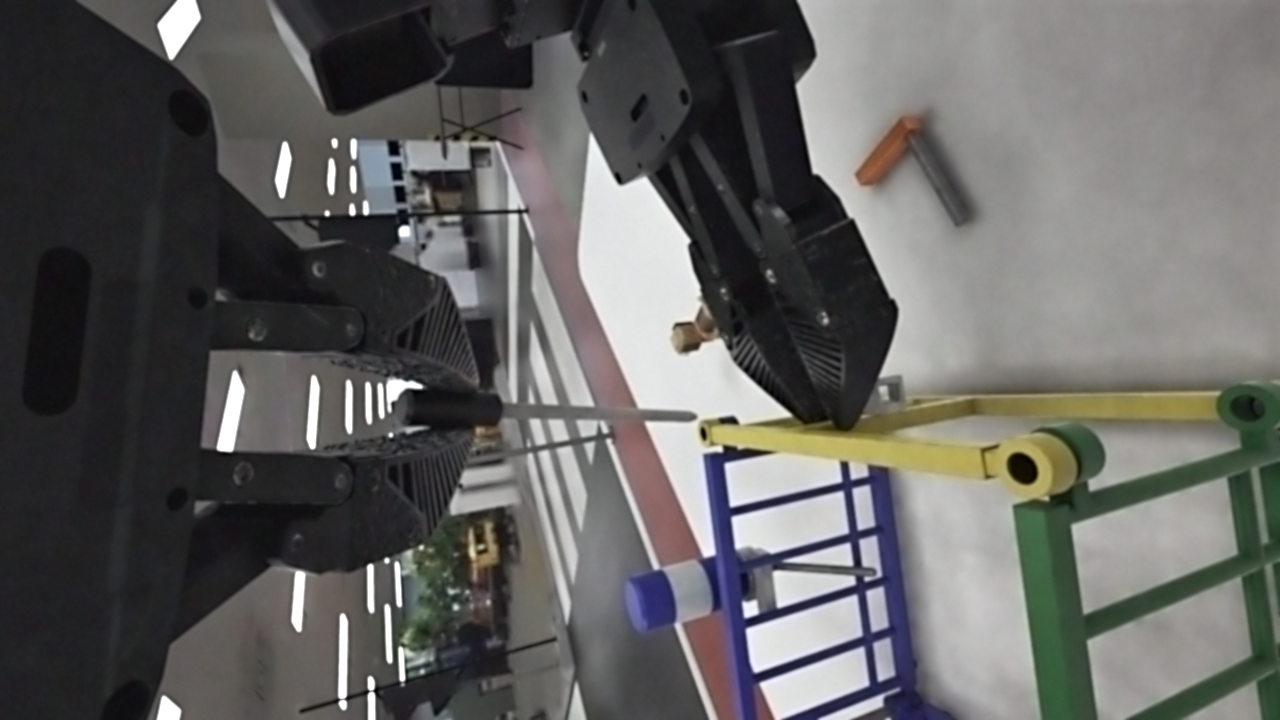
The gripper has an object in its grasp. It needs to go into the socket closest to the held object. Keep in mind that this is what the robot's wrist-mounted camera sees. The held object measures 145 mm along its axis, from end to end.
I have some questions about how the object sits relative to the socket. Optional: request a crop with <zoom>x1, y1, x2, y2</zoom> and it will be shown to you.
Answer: <zoom>630, 370, 730, 470</zoom>
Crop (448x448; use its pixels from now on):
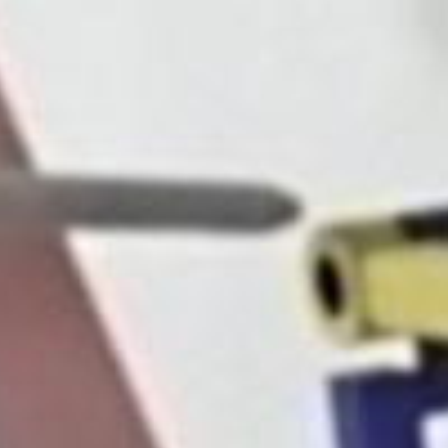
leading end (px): (292, 210)
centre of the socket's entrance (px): (328, 286)
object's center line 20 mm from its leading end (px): (167, 205)
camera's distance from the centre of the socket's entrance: 29.2 cm
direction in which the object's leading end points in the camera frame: [0.73, 0.09, 0.68]
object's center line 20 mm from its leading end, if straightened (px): (126, 237)

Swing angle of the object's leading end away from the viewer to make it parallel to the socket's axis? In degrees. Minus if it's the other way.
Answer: -25

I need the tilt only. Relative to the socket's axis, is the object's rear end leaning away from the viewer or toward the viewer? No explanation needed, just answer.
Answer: toward

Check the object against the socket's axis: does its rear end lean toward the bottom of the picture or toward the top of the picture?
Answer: up
